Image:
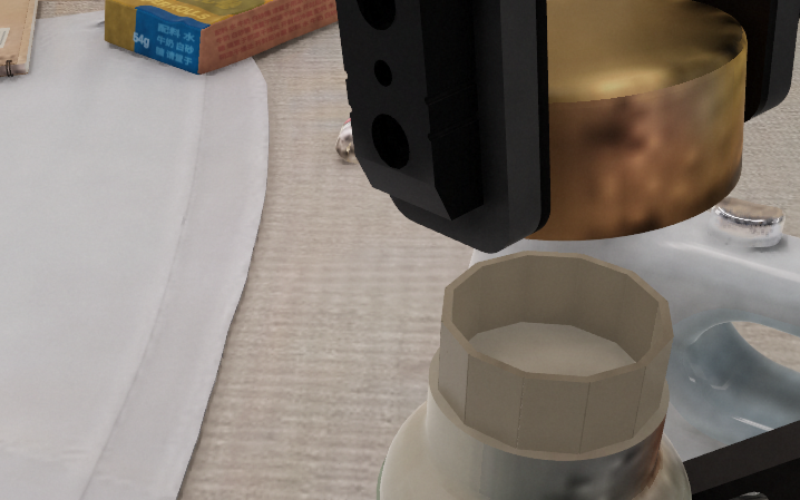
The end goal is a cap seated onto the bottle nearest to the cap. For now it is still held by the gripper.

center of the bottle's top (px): (556, 310)
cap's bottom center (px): (578, 173)
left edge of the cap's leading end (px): (428, 178)
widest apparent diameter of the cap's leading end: 313 px
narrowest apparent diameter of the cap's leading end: 124 px
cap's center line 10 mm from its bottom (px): (577, 102)
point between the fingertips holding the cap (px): (592, 119)
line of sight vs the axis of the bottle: 55 degrees
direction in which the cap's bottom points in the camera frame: [0.15, 0.85, 0.51]
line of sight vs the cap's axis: 66 degrees
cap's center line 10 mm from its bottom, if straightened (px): (586, 104)
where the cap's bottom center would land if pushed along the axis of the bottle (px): (560, 329)

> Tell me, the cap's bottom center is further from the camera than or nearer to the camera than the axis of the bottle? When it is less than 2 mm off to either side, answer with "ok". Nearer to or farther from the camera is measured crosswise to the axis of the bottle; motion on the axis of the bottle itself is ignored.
nearer

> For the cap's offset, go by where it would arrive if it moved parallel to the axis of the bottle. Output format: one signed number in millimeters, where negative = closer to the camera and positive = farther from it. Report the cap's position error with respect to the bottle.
-4.6

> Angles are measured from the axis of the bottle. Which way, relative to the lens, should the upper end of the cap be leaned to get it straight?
Toward the lens

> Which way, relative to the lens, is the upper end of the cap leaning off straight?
Away from the lens

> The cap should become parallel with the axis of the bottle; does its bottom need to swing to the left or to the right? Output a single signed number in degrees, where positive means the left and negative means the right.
7
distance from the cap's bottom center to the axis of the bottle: 4.7 mm
